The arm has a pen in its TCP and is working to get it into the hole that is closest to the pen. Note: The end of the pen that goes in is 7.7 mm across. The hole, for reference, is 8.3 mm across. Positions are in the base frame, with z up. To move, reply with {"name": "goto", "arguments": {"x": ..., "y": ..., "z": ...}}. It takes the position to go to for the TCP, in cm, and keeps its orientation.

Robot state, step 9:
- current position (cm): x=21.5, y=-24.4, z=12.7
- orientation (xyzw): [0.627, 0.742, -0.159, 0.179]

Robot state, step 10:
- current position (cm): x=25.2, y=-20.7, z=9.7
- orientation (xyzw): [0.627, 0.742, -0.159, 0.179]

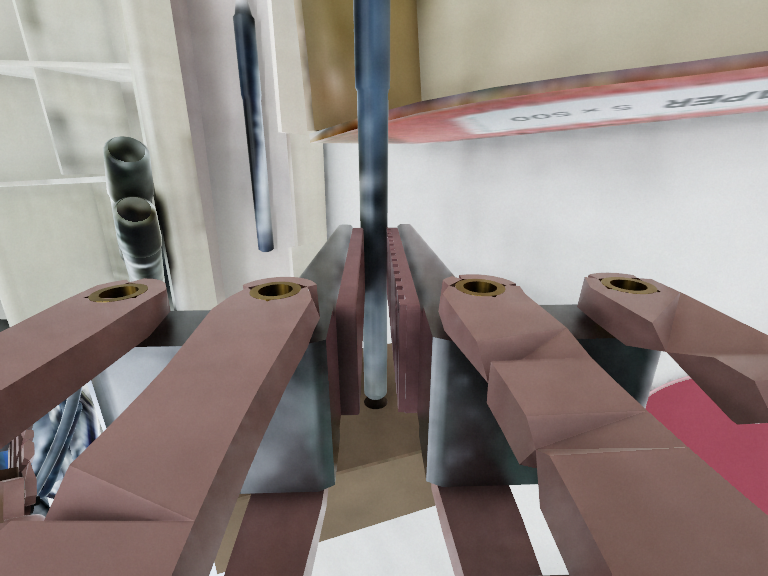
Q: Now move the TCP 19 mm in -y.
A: {"name": "goto", "arguments": {"x": 25.2, "y": -22.6, "z": 9.7}}
